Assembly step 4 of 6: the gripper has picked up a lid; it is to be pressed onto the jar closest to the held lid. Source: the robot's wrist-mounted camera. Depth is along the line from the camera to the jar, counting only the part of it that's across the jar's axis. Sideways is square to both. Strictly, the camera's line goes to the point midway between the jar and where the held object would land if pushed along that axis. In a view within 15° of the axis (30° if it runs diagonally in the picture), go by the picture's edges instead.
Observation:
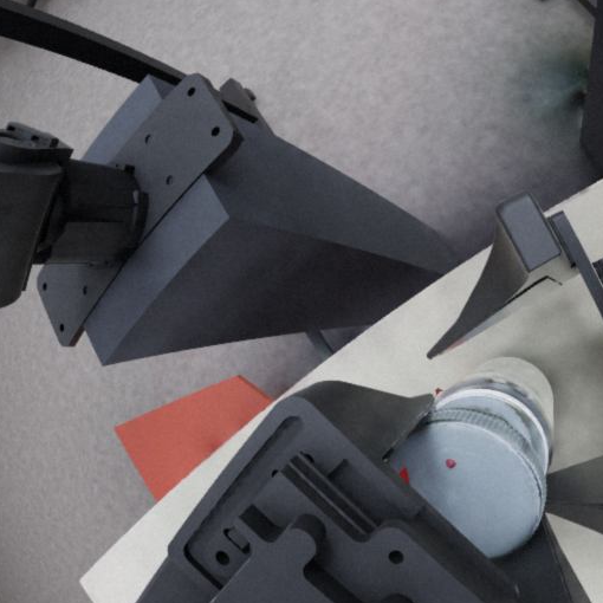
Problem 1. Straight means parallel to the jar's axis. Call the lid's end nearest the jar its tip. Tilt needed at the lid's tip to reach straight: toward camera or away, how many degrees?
Away, 12°
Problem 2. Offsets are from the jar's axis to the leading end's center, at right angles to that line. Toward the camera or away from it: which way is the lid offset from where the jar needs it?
Away
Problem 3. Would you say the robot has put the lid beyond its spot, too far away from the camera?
Yes
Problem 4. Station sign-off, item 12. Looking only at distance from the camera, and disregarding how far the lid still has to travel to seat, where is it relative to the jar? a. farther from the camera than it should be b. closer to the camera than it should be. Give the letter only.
a
